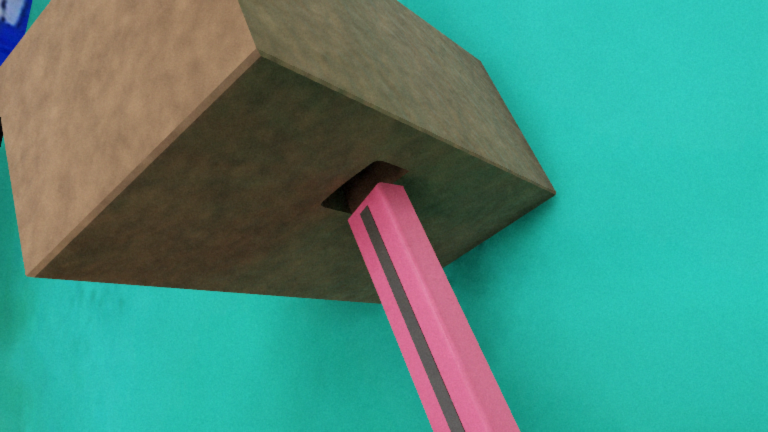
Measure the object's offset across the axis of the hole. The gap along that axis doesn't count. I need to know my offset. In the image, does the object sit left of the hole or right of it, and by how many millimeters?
Right of it, 0.6 mm

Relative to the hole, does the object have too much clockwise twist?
No.

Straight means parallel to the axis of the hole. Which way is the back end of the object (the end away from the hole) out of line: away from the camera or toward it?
Toward it

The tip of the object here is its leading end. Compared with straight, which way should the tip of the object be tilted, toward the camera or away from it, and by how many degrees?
Toward the camera, 8°

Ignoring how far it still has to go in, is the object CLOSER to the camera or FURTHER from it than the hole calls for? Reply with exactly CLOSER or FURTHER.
FURTHER
